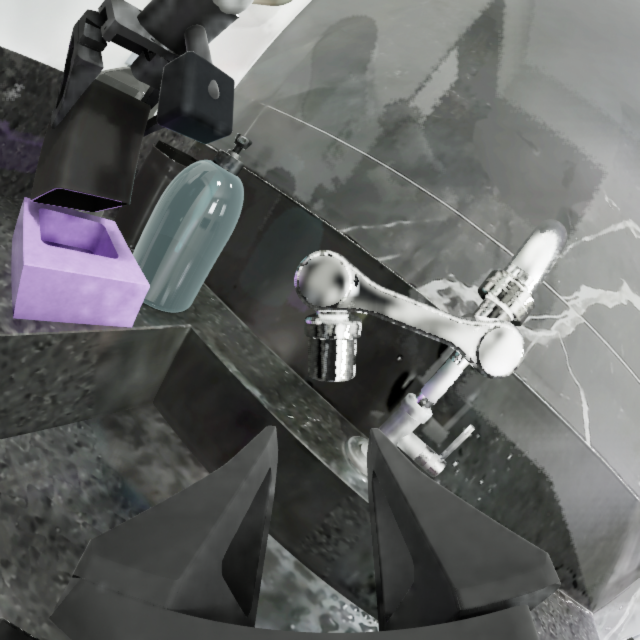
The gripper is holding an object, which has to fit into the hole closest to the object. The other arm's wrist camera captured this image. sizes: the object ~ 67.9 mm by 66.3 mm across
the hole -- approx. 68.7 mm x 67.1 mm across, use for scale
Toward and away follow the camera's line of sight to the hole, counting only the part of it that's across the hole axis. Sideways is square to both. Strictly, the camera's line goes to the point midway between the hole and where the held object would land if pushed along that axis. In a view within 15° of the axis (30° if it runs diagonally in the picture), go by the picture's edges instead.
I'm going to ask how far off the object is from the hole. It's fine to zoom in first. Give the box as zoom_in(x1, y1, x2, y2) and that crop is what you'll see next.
zoom_in(0, 60, 240, 300)
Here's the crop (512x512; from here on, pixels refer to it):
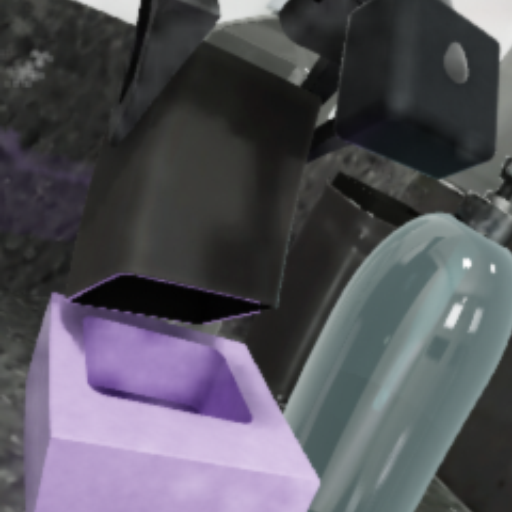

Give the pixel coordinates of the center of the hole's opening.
(163, 367)

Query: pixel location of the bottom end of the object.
(166, 302)

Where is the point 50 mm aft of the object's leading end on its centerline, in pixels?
(193, 175)

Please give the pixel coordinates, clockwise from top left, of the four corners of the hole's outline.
(82, 313), (221, 350), (257, 426), (88, 392)

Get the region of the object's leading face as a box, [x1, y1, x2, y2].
[59, 270, 284, 326]

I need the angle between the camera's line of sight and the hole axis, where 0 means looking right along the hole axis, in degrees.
68 degrees

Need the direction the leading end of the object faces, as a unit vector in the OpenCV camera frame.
[-0.09, 0.99, 0.10]

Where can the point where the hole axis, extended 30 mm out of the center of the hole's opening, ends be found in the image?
(192, 296)

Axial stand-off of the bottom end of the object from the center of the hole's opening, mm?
25.2 mm

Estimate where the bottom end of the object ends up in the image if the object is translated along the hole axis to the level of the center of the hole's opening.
(142, 363)

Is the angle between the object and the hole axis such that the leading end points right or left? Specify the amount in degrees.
Right, 15 degrees

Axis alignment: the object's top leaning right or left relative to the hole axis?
Left

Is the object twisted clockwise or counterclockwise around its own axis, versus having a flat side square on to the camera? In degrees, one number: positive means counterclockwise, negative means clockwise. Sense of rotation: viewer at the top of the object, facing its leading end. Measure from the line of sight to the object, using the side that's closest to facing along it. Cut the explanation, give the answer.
25

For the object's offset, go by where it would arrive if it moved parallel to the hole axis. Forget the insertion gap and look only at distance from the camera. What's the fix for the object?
Move it away from the camera.

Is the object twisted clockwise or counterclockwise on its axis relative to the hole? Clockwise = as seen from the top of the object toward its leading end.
Counterclockwise

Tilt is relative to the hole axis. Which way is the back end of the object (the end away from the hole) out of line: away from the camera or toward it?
Away from the camera

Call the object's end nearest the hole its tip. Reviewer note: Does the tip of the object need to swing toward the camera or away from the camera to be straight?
The tip needs to swing 29° away from the camera.
